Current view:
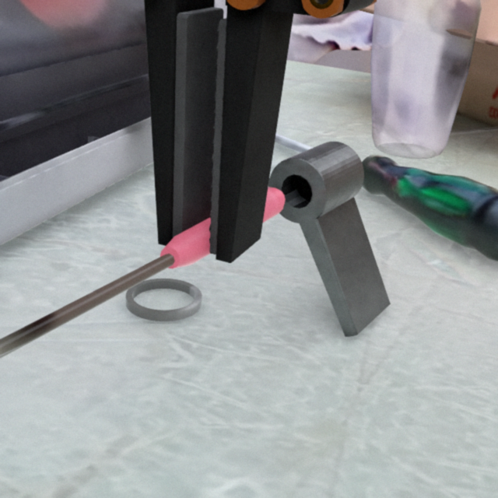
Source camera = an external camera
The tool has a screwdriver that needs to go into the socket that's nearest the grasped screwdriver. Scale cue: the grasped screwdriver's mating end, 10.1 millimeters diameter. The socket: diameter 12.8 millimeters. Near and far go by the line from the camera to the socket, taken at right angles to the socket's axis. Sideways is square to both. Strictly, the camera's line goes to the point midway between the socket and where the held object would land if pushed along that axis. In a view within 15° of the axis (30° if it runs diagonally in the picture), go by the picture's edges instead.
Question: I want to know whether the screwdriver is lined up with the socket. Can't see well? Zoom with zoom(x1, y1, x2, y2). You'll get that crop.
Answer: zoom(230, 150, 330, 250)
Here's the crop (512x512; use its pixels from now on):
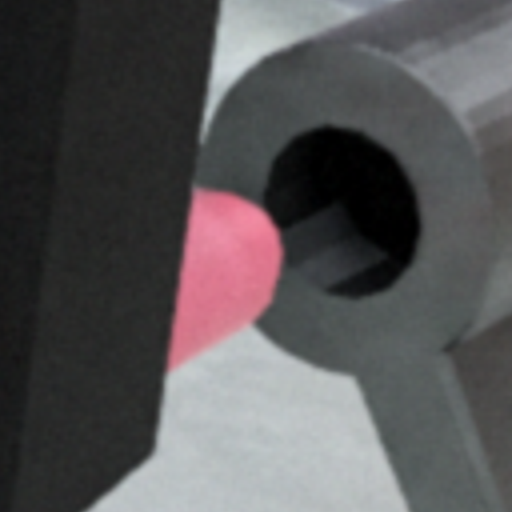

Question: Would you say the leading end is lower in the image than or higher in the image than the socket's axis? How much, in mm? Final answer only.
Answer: Higher, 1.1 mm

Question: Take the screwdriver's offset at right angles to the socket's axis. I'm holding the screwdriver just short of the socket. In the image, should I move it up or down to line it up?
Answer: down

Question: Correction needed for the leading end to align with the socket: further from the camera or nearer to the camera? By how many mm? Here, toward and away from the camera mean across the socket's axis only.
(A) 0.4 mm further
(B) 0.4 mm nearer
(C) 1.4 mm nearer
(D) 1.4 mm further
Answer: D

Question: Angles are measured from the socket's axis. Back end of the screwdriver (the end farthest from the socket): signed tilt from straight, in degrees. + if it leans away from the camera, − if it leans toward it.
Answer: -7°
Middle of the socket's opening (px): (341, 212)
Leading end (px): (235, 248)
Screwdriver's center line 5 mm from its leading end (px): (204, 264)
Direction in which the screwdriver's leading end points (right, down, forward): [0.44, -0.27, 0.86]
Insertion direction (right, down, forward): [0.54, -0.31, 0.78]
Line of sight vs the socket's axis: 33°
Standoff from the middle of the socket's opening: 15.8 mm
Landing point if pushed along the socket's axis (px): (349, 191)
